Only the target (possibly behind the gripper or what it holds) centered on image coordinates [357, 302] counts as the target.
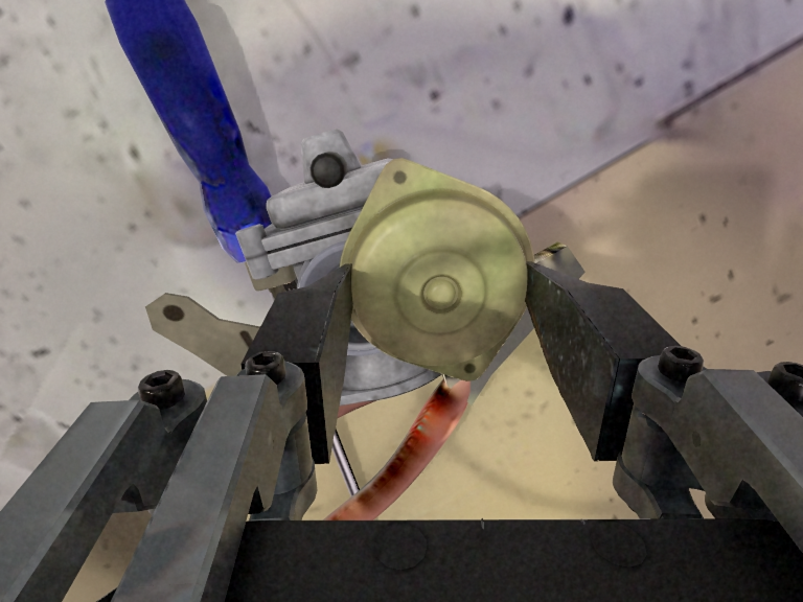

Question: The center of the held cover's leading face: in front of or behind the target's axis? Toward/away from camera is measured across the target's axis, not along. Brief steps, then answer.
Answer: Leading end at (437, 279), target at (357, 302)
Gap along the axis ≈ 5.9 mm
Pushed straight on, it lands at (435, 273)
Its miss has a component of 24.1 px toward the viewer
Scale that way ≈ 3.39 px/mm
Offset = 24.1 / 3.39 = 7.1 mm
So: In front

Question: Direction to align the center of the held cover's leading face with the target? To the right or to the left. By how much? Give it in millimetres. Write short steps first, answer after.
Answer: Leading end at (437, 279), target at (357, 302)
Gap along the axis ≈ 5.9 mm
Pushed straight on, it lands at (435, 273)
Its miss has a component of 79.2 px to the right
Scale that way ≈ 3.54 px/mm
Offset = 79.2 / 3.54 = 22.4 mm
So: Left, 22.4 mm

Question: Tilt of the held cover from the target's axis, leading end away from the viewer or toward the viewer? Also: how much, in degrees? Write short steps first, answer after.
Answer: Leading end at (437, 279)
10 mm back along its center line: (440, 292)
If it were straight, that would be at (441, 289)
The difference has a component of 2.1 px away from the viewer
At about 3.82 px/mm, that's 2.1 / 3.82 = 0.5 mm
Its tail end leans asin(0.5 / 10) = 3° that way, so its leading end points toward the viewer
So: Toward, 3°

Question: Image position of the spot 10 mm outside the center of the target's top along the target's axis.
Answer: (355, 313)

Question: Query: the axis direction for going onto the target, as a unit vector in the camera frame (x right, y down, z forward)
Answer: [-0.03, -0.31, 0.95]

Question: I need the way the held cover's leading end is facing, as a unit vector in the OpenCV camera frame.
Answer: [-0.02, -0.37, 0.93]
